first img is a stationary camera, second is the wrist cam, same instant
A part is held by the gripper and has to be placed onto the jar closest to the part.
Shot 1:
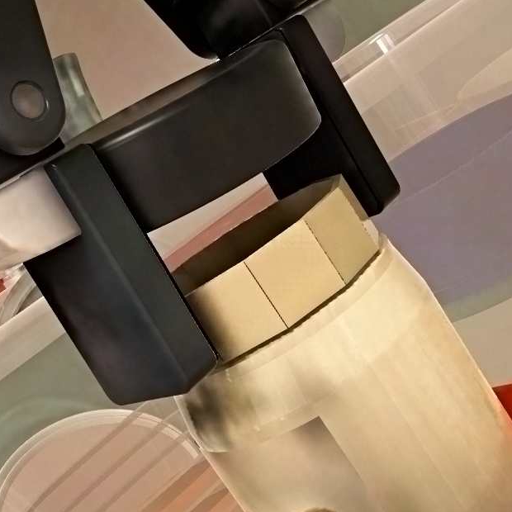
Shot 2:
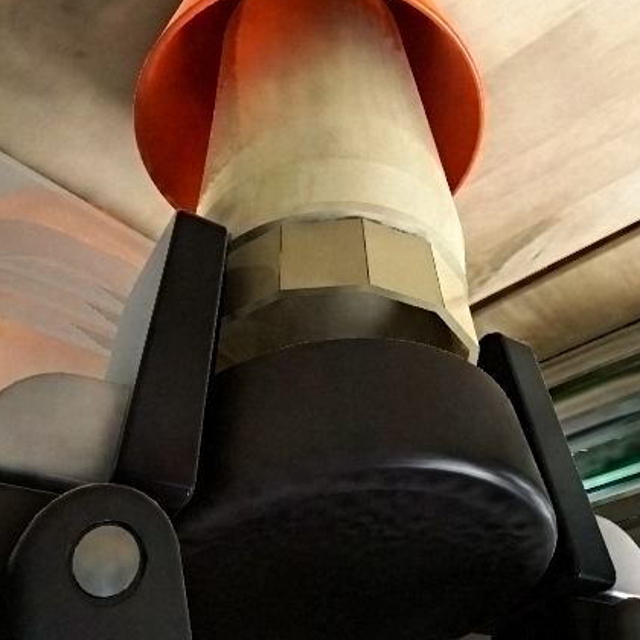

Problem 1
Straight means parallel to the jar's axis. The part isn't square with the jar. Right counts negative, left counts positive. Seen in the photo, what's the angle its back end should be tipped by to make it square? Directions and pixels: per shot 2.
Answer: 3.0°

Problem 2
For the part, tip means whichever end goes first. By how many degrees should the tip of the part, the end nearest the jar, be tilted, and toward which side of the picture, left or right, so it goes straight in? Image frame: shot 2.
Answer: 3.0° to the right

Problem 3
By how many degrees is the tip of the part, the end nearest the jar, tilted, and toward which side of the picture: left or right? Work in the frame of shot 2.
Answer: 3.0° to the left

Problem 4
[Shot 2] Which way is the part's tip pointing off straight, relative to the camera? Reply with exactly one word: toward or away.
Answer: away

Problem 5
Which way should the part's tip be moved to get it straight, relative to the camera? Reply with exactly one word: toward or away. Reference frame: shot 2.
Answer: toward
